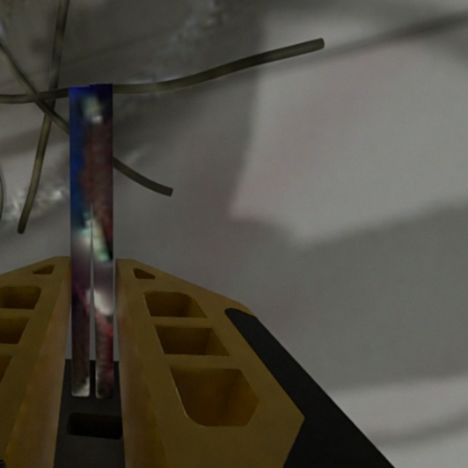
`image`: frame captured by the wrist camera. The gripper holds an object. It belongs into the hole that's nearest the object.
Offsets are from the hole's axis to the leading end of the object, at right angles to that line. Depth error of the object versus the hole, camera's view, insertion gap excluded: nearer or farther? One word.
farther
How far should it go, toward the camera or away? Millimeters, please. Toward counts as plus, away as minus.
+7.9 mm
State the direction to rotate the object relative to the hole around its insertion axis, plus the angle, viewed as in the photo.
clockwise, 9°
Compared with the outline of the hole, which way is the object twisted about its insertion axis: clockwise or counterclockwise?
It's twisted counterclockwise.
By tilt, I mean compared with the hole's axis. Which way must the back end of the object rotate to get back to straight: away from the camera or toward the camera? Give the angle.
Away from the camera, 3°
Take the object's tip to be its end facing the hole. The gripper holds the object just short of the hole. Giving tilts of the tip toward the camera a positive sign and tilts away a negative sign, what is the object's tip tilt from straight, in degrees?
-3°
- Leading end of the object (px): x=92, y=394
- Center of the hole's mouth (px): x=94, y=425
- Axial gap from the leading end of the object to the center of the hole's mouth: 0.34 cm
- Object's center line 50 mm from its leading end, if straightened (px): x=68, y=270
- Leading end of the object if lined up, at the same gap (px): x=93, y=417
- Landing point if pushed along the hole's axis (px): x=94, y=401
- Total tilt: 8°
